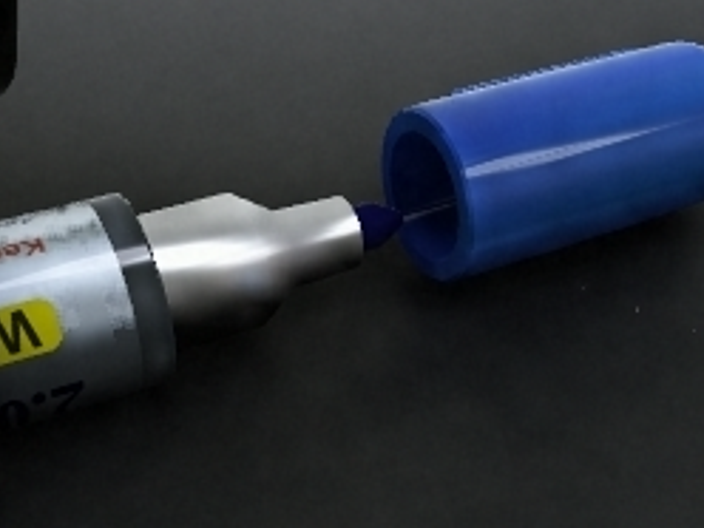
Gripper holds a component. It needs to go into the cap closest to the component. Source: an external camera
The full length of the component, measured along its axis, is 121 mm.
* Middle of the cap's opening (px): (422, 197)
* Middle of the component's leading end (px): (402, 217)
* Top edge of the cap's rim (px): (405, 131)
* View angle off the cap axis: 63 degrees
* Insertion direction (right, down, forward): [0.90, -0.30, 0.32]
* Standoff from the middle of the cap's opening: 2.0 mm
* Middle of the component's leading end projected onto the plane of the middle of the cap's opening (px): (419, 212)
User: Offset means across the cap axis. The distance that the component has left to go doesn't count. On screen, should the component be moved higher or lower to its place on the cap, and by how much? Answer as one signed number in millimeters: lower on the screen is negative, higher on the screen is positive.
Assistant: +1.3 mm
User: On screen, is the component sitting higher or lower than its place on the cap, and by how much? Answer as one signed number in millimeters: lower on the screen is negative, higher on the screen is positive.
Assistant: -1.3 mm
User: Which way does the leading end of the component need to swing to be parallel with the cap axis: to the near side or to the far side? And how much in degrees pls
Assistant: 0 degrees
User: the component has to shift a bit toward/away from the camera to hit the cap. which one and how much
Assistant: toward, 1.5 mm
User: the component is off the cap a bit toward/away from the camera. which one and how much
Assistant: away, 1.5 mm
